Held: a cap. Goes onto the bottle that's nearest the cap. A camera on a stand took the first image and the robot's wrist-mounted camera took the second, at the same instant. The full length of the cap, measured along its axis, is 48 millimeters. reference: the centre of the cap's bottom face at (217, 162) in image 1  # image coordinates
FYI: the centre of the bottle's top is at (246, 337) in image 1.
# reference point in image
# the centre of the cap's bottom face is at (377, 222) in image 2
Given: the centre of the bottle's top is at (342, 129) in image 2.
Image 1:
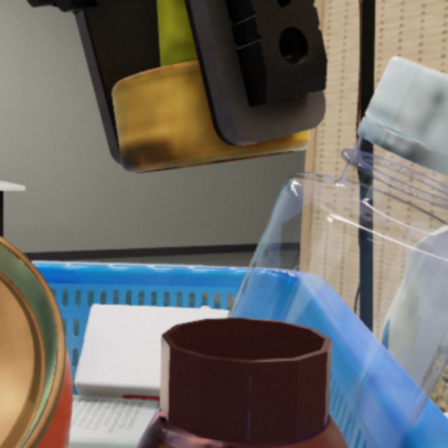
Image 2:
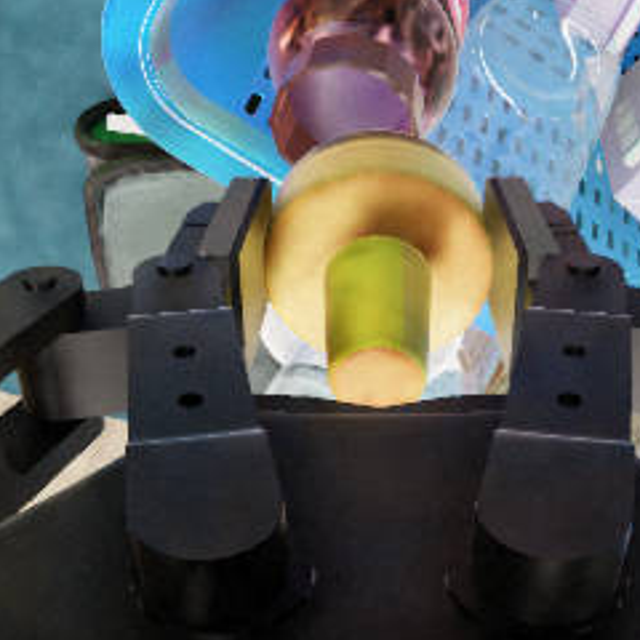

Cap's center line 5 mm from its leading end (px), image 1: (214, 139)
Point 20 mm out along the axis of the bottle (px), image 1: (249, 241)
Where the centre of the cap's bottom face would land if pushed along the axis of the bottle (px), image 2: (394, 129)

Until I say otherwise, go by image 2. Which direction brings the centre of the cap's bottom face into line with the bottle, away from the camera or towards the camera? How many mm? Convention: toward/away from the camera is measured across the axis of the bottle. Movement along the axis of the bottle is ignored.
Away, 3 mm

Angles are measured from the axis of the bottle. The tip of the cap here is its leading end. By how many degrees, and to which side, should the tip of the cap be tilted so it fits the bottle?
4° to the right

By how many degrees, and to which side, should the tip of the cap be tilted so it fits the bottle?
4° to the right
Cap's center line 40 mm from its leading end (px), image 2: (377, 351)
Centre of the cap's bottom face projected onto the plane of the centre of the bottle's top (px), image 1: (213, 325)

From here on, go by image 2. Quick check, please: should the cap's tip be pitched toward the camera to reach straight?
Yes

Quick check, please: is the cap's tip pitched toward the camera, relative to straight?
No
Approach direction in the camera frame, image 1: [-0.02, 1.00, 0.08]
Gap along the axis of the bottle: 36 mm

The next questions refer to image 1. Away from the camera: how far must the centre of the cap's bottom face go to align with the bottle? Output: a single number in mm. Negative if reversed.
-9

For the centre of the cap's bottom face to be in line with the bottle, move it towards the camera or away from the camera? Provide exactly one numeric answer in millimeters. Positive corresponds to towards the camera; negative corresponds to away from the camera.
+9
